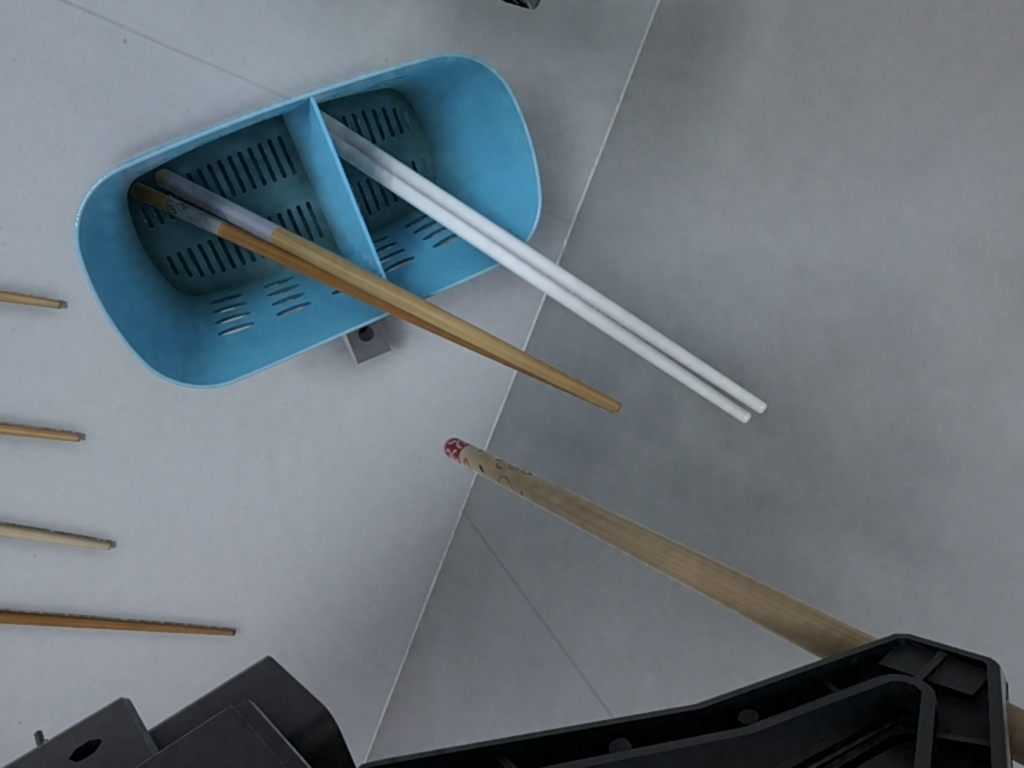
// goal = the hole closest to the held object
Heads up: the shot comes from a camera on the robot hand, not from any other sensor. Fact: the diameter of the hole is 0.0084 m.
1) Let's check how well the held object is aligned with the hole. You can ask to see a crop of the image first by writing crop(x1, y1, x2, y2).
crop(320, 250, 600, 530)
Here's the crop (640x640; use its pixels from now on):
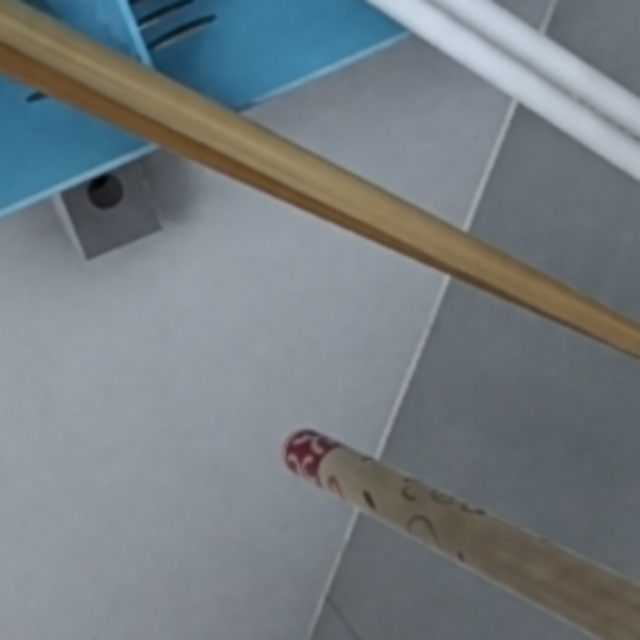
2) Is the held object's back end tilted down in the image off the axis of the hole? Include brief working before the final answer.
Leading end at (301, 450)
50 mm back along its center line: (448, 525)
If it were straight, that would be at (423, 602)
The difference has a component of 68.2 px up in the image
At about 6.92 px/mm, that's 68.2 / 6.92 = 9.9 mm
Its back end leans asin(9.9 / 50) = 11° that way, so its leading end points down in the image
Answer: No
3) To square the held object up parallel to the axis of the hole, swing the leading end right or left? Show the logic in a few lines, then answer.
Leading end at (301, 450)
50 mm back along its center line: (448, 525)
If it were straight, that would be at (423, 602)
The difference has a component of 28.5 px right
At about 7.36 px/mm, that's 28.5 / 7.36 = 3.9 mm
Its back end leans asin(3.9 / 50) = 4° that way, so its leading end points left
Answer: Right
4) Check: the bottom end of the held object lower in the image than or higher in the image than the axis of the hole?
Higher
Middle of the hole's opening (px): (105, 191)
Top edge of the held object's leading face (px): (299, 427)
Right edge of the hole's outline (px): (123, 189)
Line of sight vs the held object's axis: 25°
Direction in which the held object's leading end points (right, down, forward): [-0.45, -0.12, 0.89]
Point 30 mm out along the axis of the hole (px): (135, 227)
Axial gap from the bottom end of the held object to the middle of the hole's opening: 156.2 mm
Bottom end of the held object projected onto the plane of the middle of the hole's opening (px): (91, 188)
